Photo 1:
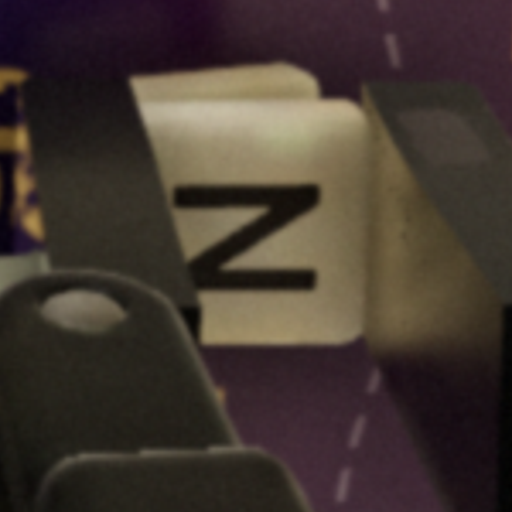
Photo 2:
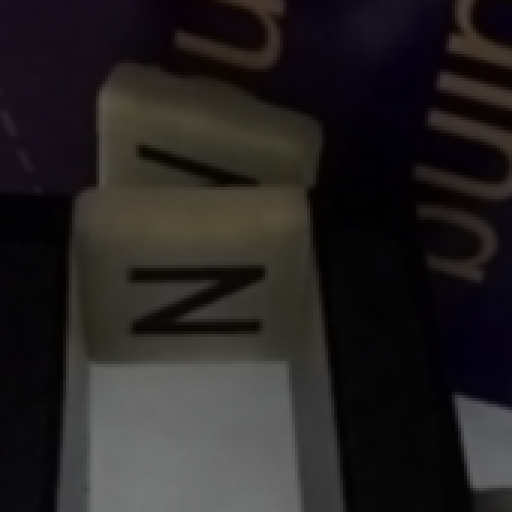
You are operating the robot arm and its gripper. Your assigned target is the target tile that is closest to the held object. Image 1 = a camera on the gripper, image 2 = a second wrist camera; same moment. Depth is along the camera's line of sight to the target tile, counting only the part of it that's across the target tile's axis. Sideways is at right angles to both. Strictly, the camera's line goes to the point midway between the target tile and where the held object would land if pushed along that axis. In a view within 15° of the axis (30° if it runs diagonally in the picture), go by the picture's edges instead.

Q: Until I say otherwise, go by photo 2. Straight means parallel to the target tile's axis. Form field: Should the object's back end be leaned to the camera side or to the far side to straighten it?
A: The back end should be leaned 11° to the far side.

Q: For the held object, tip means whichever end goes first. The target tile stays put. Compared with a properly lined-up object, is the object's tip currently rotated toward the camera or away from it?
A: The tip is rotated 11° away from the camera.

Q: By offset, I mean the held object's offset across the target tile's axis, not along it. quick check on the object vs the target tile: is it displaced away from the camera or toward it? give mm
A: away from the camera, 0.7 mm

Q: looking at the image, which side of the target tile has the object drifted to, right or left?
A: right

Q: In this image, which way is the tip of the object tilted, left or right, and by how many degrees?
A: Left, 20 degrees

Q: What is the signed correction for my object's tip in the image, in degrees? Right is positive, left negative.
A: 20°

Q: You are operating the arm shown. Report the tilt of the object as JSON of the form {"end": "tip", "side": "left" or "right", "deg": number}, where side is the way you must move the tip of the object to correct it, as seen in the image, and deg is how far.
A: {"end": "tip", "side": "right", "deg": 20}

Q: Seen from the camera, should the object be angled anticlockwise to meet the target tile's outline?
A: No

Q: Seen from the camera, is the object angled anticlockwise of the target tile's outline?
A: Yes
